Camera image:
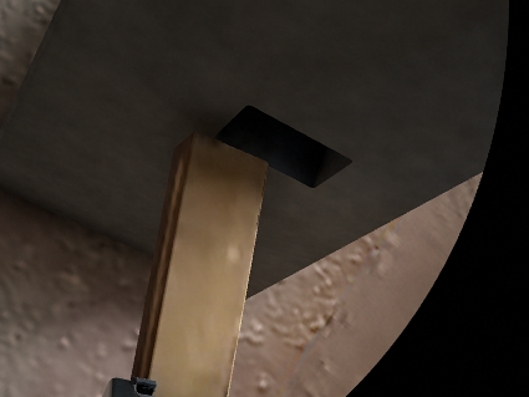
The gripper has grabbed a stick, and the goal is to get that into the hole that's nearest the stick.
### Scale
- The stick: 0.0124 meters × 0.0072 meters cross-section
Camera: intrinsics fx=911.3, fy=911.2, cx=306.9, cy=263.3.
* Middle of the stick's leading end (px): [221, 151]
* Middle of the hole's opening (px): [282, 149]
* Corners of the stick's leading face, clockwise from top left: [173, 145], [193, 129], [270, 157], [248, 171]
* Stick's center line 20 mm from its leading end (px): [199, 281]
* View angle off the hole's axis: 59.9 degrees
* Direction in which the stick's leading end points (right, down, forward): [0.13, -0.94, 0.31]
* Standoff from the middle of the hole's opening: 2.7 mm
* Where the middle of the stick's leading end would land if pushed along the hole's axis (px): [227, 136]
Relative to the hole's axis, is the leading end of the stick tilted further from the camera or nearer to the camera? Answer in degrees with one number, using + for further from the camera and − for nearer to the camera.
-4.2
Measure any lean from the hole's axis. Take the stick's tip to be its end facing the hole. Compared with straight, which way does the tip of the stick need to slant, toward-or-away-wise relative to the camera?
Away from the camera
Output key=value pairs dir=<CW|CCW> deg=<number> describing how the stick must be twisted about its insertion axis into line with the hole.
dir=CCW deg=2.8
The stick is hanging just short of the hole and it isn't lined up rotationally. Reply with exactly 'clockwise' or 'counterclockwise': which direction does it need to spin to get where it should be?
counterclockwise
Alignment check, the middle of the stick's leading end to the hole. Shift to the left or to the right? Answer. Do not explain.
Right
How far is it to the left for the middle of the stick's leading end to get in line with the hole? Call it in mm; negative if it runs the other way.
-8.2
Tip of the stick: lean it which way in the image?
Right
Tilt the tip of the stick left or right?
Right
